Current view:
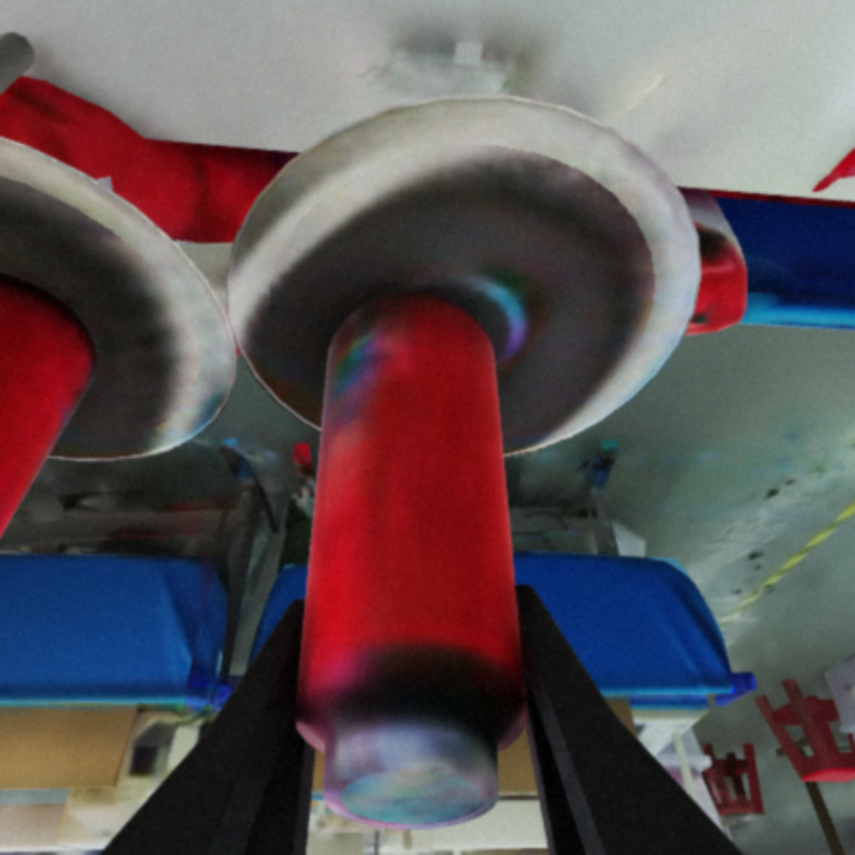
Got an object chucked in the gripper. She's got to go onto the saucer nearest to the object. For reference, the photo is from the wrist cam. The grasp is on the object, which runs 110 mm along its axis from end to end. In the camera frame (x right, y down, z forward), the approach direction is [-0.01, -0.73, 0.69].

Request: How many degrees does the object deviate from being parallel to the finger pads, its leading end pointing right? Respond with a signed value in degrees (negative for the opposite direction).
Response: +1

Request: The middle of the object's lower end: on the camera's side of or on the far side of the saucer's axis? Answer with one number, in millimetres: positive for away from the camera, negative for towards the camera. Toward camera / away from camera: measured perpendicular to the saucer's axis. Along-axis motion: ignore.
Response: +5

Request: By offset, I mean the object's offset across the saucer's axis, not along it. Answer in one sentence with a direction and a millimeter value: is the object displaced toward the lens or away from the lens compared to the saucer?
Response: It is displaced 5 mm away from the lens.

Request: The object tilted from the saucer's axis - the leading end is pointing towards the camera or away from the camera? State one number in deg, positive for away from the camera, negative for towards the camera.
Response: +10

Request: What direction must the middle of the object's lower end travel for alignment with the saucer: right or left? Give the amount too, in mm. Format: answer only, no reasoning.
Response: right, 15 mm

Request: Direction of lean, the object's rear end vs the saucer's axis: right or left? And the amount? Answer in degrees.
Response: 0 degrees

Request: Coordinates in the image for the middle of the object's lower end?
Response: (411, 359)

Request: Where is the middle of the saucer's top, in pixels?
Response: (459, 327)

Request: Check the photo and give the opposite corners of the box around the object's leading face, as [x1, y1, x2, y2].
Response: [332, 289, 489, 418]

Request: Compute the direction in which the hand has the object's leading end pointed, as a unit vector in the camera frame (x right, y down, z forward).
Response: [0.00, -0.60, 0.80]

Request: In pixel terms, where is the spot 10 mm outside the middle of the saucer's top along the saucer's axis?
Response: (462, 351)

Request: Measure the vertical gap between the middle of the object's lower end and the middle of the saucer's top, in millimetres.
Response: 7 mm

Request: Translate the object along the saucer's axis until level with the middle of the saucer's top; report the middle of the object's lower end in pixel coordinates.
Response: (411, 342)
